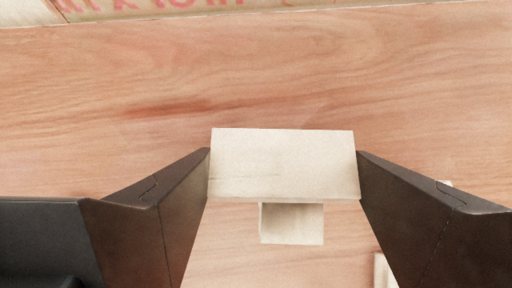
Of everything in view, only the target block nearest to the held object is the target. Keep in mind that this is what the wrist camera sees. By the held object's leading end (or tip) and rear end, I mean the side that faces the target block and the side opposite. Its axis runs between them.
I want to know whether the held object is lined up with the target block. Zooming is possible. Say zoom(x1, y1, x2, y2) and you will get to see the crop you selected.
zoom(150, 18, 420, 288)
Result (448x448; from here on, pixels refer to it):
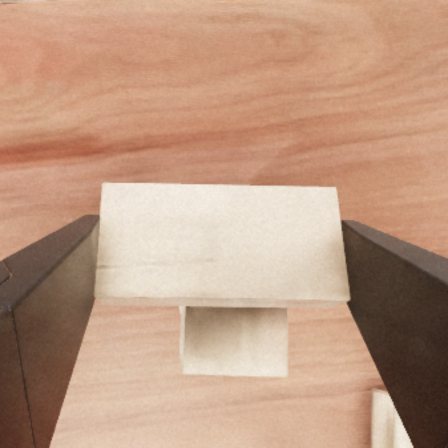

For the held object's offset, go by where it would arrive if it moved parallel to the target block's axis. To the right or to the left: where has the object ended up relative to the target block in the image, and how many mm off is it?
To the left, 6.3 mm

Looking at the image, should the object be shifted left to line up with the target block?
No

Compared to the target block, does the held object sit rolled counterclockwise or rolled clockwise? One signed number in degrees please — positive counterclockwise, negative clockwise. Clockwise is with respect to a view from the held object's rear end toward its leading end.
0
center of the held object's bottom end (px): (215, 253)
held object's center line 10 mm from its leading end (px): (219, 243)
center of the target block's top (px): (236, 323)

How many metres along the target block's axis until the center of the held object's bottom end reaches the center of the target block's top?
Can't tell exactly when looking along the axis: about 0.0000 to 0.0140 m. A look from the side would help.
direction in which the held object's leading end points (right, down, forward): [-0.02, 0.34, 0.94]
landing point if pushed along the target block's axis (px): (213, 253)

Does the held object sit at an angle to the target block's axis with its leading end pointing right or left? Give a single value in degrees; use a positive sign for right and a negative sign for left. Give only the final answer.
0

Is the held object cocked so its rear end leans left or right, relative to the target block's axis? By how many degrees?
0°

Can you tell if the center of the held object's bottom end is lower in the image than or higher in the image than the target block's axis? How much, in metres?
higher, 0.0197 m

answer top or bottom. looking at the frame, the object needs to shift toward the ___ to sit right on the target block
bottom
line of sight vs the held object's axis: 16°

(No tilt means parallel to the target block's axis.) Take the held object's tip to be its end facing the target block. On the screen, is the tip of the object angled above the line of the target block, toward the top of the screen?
No

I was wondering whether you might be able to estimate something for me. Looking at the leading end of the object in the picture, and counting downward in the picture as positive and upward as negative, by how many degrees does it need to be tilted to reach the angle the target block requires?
-13°
